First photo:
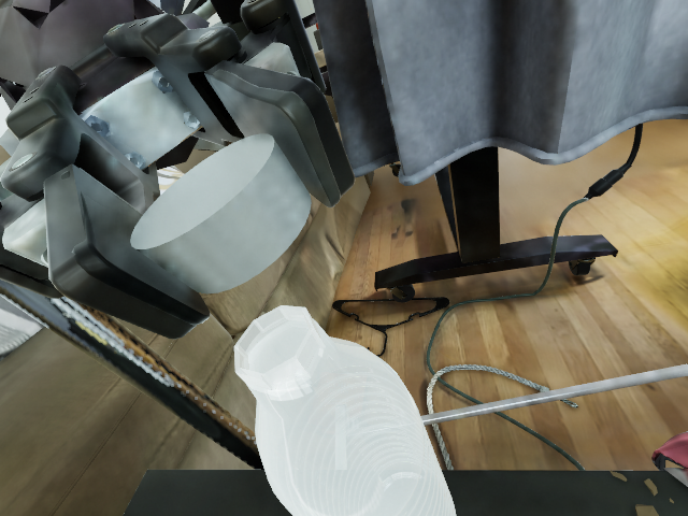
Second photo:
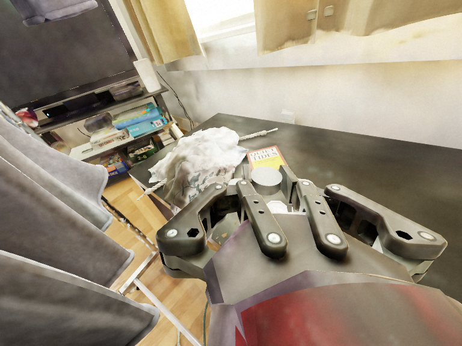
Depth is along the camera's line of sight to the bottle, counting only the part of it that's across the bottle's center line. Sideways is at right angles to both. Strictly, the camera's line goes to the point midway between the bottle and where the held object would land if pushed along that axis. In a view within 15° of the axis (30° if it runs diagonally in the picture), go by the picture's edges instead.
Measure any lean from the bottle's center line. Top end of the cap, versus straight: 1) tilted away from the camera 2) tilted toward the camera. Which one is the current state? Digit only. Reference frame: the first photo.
2
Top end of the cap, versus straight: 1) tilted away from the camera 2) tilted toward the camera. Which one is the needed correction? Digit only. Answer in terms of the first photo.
1
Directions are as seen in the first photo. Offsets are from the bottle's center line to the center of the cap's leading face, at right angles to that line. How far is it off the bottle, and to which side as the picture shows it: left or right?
8.9 mm to the right
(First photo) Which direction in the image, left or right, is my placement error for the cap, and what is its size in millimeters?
Right, 8.9 mm
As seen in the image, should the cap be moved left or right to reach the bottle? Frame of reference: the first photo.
Left
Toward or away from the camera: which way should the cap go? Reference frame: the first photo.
Away from the camera
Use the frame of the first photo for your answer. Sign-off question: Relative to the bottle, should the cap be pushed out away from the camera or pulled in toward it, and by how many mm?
Out away from the camera, 7.3 mm
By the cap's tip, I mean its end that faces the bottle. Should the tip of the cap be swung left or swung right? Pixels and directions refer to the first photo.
It should be swung left.
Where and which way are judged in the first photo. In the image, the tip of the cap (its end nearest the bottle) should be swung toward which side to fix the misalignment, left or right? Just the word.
left
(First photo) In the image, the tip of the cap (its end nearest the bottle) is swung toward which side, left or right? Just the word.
right
